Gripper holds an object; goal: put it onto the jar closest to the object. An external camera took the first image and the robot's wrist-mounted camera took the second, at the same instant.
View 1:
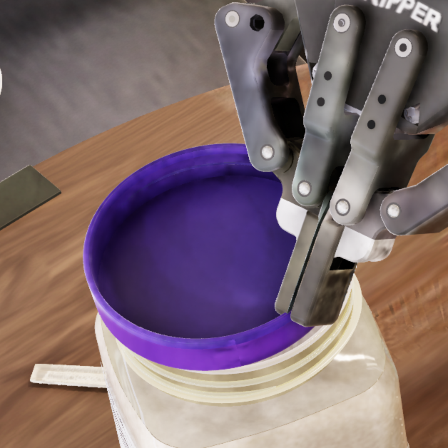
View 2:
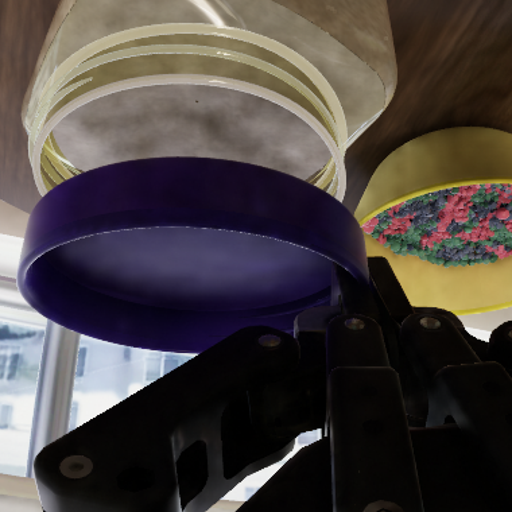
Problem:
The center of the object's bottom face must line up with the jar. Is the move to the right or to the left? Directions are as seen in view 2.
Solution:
Left
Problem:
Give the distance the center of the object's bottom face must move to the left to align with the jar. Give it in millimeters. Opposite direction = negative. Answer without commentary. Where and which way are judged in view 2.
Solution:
4
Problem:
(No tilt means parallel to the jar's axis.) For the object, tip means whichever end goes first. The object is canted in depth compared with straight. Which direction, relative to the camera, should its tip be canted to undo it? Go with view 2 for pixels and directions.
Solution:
Away from the camera
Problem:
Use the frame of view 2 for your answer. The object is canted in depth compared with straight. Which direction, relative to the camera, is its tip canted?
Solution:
Toward the camera
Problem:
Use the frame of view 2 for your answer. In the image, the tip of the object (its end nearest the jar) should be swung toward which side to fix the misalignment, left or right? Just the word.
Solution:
right
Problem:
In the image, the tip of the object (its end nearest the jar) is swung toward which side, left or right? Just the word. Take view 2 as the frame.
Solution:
left
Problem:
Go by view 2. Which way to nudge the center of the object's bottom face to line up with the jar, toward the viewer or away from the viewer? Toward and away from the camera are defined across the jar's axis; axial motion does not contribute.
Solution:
Toward
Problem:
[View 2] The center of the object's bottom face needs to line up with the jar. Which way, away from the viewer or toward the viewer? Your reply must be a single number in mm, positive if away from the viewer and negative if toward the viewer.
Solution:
-8
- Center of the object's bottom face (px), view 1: (219, 270)
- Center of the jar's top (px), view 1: (231, 281)
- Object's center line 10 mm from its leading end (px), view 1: (214, 252)
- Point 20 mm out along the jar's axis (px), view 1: (224, 241)
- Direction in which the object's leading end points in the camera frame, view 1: [0.16, 0.67, 0.72]
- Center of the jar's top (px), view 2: (186, 190)
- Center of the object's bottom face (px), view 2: (196, 248)
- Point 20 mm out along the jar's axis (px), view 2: (180, 253)
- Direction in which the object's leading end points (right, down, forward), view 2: [0.00, -0.92, 0.40]
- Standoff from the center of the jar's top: 14 mm
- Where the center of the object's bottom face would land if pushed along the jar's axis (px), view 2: (199, 207)
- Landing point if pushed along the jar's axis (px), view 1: (224, 297)
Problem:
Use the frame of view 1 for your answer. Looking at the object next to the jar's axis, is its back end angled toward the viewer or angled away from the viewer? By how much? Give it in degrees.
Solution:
3.8° toward
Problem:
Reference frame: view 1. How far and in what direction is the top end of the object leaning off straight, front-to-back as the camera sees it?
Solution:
3.8° toward the camera
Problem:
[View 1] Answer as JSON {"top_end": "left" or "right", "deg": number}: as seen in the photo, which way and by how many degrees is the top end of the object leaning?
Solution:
{"top_end": "left", "deg": 2.0}
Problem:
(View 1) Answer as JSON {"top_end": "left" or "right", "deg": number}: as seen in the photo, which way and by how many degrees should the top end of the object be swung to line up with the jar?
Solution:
{"top_end": "right", "deg": 2.0}
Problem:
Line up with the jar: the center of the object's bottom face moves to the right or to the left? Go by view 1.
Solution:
Right
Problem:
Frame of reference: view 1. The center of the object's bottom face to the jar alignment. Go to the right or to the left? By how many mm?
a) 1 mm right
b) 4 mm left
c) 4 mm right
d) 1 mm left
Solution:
c
